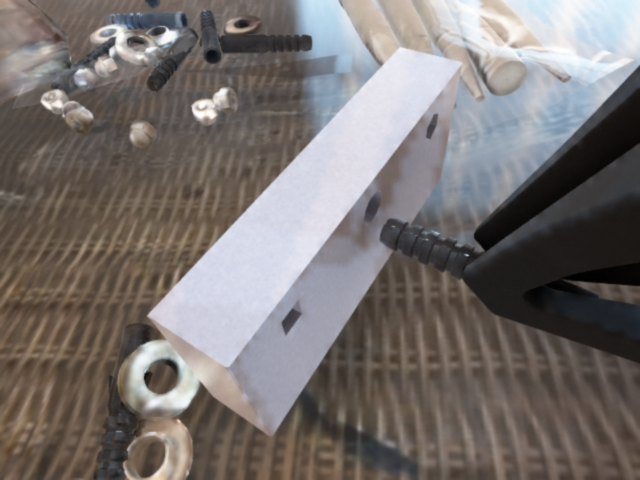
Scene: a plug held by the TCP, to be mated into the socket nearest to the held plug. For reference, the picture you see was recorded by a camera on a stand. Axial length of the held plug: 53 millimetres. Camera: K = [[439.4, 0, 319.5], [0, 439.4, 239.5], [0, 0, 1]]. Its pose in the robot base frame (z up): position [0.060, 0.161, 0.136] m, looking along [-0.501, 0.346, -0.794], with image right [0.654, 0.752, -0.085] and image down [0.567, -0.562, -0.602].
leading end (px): [384, 229]
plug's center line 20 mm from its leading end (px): [453, 257]
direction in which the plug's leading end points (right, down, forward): [-0.84, -0.38, 0.39]
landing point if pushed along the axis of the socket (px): [366, 222]
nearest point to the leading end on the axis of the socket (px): [390, 214]
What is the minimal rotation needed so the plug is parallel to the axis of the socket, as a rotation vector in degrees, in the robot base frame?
[0, 1, 0]
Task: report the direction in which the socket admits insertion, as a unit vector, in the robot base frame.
[-0.96, -0.28, 0.00]
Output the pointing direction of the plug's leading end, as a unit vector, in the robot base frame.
[-0.96, -0.29, -0.01]
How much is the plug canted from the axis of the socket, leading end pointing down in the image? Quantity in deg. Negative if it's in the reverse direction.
0.6
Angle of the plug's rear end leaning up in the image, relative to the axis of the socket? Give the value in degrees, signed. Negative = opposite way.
0.6
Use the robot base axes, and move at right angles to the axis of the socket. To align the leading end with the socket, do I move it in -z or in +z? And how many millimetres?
+z, 3 mm
